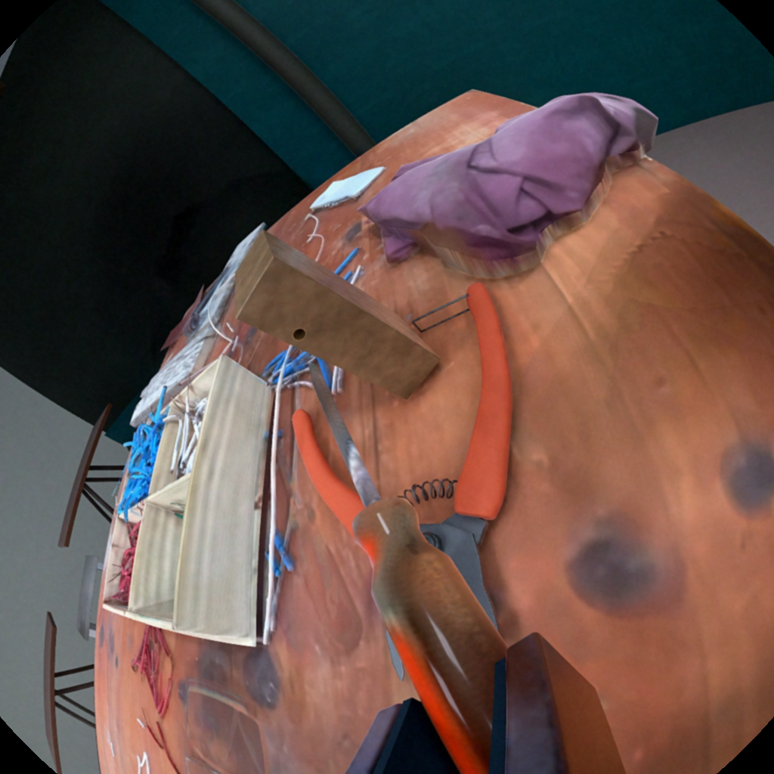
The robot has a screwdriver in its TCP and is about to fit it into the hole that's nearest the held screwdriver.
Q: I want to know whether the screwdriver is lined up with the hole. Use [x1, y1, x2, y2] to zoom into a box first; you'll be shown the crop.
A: [270, 290, 400, 420]
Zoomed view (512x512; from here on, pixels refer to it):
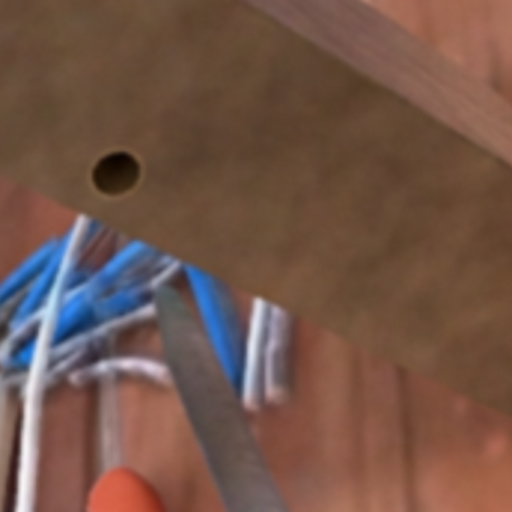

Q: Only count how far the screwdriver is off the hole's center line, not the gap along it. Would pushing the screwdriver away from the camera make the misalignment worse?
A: Yes

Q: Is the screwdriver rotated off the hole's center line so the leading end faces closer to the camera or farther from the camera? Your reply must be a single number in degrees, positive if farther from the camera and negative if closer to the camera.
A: 1

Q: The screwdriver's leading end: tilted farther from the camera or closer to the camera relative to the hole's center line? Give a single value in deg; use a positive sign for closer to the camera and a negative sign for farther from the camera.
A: -1

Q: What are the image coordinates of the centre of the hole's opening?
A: (116, 173)

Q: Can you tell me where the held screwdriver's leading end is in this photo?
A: (165, 296)

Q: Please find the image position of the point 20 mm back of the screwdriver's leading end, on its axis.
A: (219, 420)

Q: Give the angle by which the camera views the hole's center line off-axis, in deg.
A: 28

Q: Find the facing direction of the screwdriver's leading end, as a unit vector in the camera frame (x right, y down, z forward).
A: [-0.39, -0.55, 0.74]

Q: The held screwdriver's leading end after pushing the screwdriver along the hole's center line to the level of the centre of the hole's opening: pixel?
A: (121, 186)

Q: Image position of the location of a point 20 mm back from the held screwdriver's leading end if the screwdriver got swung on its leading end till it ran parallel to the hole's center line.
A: (218, 424)

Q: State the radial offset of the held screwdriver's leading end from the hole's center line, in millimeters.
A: 2

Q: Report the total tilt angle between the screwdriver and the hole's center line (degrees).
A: 1
